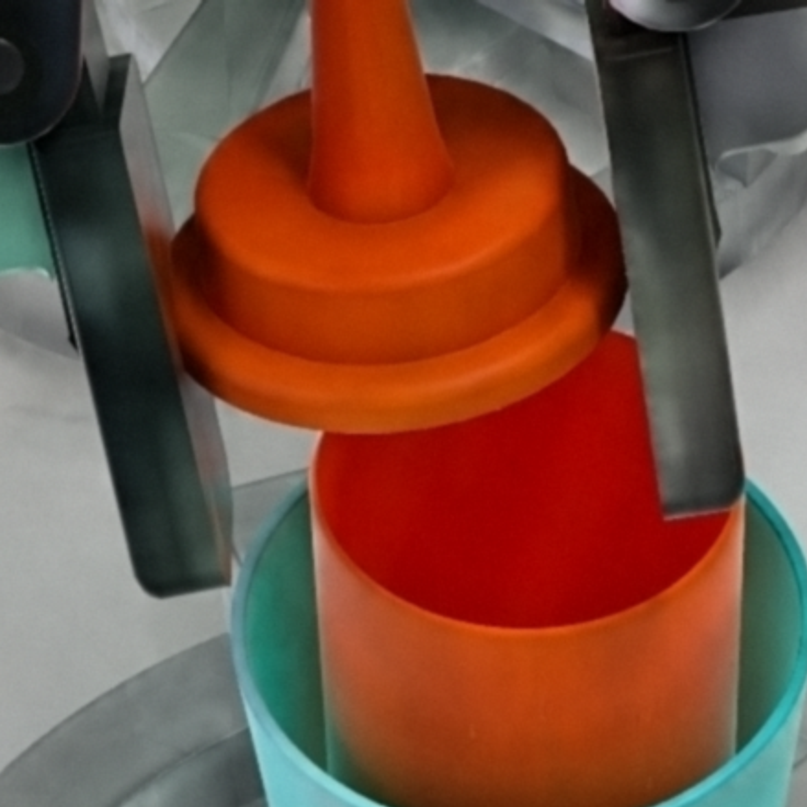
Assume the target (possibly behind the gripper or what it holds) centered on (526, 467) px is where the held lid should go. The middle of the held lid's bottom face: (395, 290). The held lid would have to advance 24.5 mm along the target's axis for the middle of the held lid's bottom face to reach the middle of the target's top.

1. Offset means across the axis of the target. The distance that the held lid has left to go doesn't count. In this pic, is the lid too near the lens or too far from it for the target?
Too near
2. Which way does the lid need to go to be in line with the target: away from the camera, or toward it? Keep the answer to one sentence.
It needs to go away from the camera.
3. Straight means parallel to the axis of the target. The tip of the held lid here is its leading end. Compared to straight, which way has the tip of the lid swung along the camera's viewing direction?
Toward the camera
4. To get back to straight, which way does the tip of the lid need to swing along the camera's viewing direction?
Away from the camera
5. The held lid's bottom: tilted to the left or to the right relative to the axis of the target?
right
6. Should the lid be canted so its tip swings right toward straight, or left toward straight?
Left
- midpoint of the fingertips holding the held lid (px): (436, 510)
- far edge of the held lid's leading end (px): (392, 158)
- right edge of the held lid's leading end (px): (629, 269)
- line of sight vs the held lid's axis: 54.2 deg
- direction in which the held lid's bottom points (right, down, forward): [0.10, 0.77, 0.63]
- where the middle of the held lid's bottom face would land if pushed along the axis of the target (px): (408, 507)
